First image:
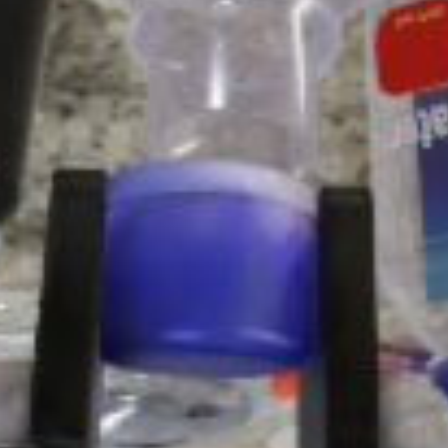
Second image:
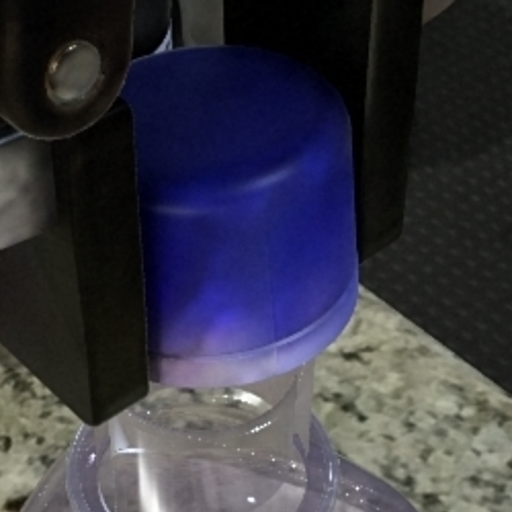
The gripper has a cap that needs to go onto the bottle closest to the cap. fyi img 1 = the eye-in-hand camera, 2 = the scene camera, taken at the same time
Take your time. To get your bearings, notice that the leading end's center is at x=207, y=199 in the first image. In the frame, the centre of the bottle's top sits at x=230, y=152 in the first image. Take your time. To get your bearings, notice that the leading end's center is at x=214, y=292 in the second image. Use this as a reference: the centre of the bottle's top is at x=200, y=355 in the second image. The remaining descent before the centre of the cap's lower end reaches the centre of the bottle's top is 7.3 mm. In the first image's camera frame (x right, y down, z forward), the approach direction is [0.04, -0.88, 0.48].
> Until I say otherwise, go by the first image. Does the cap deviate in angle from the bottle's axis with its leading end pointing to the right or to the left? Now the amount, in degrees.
1° left
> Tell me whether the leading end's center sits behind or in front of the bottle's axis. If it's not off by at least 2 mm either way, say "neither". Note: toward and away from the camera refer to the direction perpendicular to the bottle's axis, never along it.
neither
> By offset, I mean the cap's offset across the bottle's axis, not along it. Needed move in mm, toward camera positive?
0.6 mm
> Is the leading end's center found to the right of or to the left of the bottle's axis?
Left
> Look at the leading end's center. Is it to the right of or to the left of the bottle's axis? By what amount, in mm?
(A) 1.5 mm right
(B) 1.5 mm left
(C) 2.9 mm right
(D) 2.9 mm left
D
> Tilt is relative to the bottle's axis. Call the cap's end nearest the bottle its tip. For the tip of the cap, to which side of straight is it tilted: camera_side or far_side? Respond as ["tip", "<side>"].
["tip", "camera_side"]
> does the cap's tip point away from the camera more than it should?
no
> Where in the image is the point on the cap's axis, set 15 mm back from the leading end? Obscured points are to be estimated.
x=203, y=304
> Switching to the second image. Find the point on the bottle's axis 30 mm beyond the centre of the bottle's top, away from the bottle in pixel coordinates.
x=197, y=138
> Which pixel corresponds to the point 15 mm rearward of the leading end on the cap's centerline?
x=202, y=179
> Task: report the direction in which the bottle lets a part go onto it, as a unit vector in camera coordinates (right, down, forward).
[0.07, 0.74, 0.67]
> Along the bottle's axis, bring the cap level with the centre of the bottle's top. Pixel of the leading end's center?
x=215, y=339
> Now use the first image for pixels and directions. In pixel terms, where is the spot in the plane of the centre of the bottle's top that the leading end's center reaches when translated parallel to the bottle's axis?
x=209, y=153
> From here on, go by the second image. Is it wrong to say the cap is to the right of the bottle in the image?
No
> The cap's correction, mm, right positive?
-1.7 mm
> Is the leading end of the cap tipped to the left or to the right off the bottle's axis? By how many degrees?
5° right
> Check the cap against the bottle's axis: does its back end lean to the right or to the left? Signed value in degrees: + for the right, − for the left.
-5
